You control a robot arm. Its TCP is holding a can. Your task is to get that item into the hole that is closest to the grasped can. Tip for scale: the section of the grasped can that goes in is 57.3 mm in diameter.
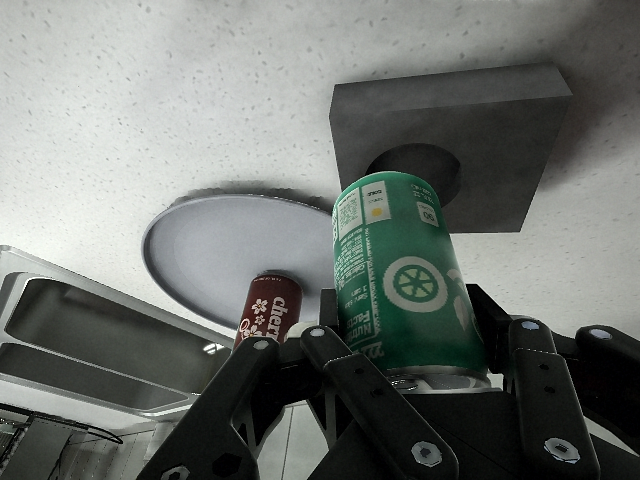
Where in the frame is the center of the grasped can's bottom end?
x=382, y=203

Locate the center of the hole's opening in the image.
x=412, y=183

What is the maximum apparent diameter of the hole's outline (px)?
100 px

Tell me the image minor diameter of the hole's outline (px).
72 px

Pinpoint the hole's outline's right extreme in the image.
x=463, y=180

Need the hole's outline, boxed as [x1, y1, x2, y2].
[364, 143, 463, 215]

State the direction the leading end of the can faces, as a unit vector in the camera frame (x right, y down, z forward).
[0.00, -0.76, 0.65]

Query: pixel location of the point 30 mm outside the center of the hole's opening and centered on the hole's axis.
x=414, y=220

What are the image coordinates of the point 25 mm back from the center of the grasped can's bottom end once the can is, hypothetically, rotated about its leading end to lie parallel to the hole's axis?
x=382, y=237

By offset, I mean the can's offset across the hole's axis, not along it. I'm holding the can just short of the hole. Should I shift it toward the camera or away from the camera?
I should shift it away from the camera.

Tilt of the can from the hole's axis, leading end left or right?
left

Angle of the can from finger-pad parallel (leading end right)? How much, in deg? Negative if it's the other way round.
1
